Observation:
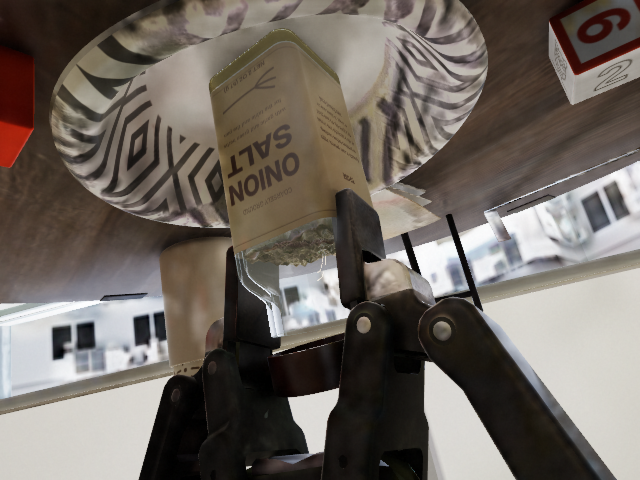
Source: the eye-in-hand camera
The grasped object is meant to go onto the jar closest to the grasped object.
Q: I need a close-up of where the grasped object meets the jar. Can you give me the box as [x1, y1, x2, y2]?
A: [190, 230, 420, 460]
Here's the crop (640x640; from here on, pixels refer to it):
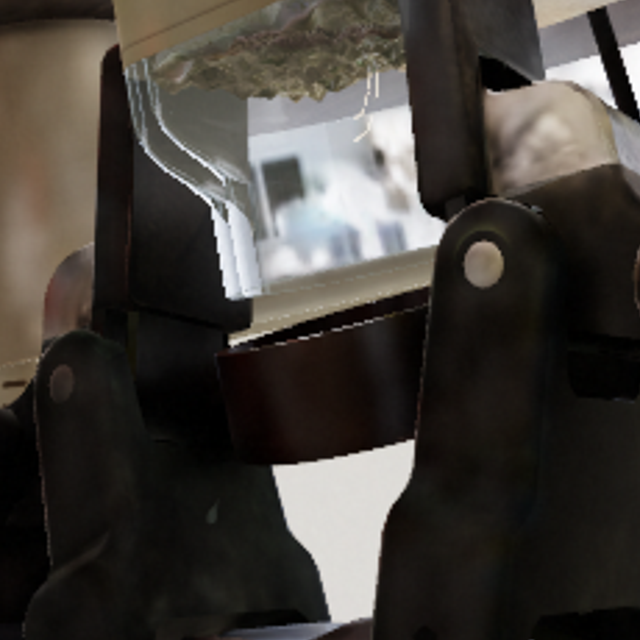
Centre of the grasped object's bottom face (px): (389,304)
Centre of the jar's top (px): (382,265)
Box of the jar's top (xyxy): [227, 229, 537, 299]
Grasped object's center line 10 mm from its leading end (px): (411,386)
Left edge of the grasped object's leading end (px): (215,352)
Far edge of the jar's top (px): (384,272)
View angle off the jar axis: 87°
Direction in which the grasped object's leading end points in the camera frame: [-0.26, -0.94, 0.20]
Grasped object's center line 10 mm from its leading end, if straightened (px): (407,388)
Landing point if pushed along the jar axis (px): (381,266)
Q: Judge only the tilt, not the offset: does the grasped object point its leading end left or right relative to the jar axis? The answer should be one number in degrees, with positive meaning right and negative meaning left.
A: -3
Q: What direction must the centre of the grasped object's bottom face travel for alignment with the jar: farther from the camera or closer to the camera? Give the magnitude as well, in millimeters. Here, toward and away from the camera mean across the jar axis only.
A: Hard to tell from this view: probably between 20.0 mm closer and 6.0 mm farther. A closer look or another angle would help.
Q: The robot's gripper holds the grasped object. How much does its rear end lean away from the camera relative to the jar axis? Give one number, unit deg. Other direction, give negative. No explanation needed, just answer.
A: 4
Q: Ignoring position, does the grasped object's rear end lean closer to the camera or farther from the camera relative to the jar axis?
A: Farther
